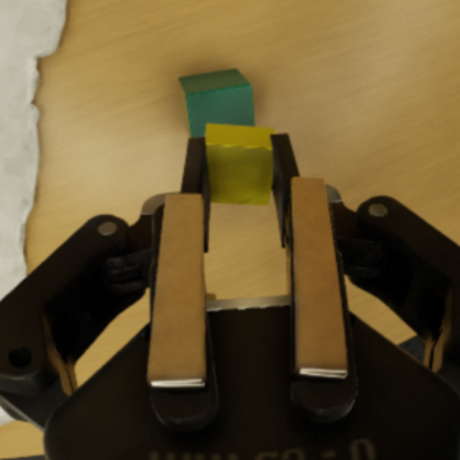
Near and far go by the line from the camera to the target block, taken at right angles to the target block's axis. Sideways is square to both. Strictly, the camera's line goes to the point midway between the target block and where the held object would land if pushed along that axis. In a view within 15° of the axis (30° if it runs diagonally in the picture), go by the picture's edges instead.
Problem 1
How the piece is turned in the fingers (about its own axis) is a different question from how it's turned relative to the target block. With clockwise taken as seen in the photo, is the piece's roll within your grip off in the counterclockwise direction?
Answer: No
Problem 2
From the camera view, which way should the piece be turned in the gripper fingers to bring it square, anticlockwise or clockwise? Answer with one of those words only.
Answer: anticlockwise
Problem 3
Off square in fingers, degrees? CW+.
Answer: +9.6°
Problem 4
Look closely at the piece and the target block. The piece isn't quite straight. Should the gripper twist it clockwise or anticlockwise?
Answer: anticlockwise
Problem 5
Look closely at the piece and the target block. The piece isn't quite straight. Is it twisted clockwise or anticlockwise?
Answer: clockwise
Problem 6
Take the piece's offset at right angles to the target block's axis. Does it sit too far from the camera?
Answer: Yes.
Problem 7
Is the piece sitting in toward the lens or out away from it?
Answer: out
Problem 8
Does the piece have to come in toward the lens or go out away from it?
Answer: in
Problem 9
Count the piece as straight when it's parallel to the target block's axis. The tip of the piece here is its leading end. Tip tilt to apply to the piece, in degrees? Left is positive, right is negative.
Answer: +12.7°
